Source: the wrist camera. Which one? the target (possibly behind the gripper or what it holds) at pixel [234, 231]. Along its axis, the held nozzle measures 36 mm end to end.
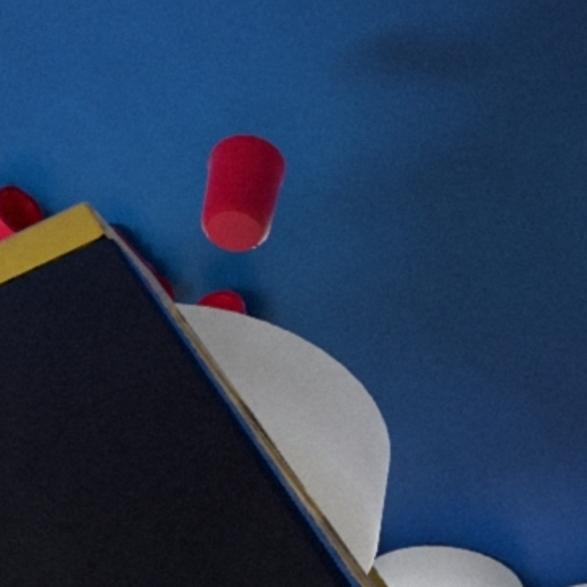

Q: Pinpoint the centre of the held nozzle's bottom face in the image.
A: (205, 429)

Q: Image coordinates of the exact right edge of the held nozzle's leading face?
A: (386, 471)

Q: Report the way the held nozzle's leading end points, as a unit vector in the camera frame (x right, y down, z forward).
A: [0.19, -0.74, 0.65]

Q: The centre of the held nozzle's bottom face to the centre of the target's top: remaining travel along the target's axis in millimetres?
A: 29.1 mm

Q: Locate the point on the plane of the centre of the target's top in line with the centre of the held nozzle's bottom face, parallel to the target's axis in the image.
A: (248, 202)

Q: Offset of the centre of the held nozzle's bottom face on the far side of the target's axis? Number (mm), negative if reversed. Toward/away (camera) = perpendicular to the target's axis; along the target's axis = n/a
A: -4.4

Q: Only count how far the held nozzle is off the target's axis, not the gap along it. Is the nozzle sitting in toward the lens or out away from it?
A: in
